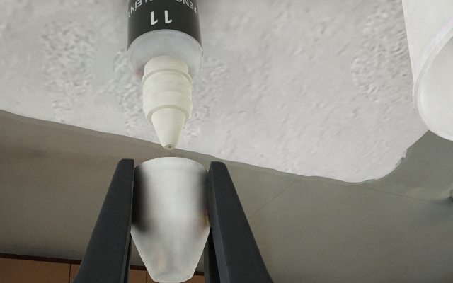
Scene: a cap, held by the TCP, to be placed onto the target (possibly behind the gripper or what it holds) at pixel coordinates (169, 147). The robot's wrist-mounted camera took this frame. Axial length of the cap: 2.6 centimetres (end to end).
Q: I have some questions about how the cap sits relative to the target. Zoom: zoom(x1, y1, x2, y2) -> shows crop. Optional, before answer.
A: zoom(50, 33, 300, 283)
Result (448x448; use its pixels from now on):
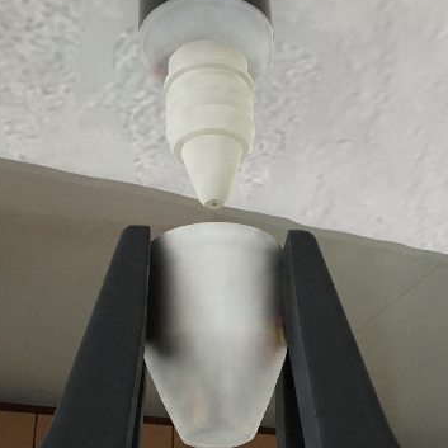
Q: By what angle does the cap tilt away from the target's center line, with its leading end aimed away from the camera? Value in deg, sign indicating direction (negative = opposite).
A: -1
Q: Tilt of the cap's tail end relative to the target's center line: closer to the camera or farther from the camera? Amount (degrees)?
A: 1° farther
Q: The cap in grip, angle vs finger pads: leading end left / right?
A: left
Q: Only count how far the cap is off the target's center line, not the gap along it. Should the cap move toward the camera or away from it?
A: away
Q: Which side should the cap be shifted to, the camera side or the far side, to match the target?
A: The far side, 2.4 mm.
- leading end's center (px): [213, 256]
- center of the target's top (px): [213, 204]
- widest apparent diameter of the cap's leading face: 141 px
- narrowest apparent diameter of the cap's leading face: 66 px
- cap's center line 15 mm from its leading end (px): [216, 358]
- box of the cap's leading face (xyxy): [142, 221, 283, 286]
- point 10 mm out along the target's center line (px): [214, 265]
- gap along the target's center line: 9.8 mm
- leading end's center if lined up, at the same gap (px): [214, 264]
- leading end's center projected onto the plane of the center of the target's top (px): [212, 195]
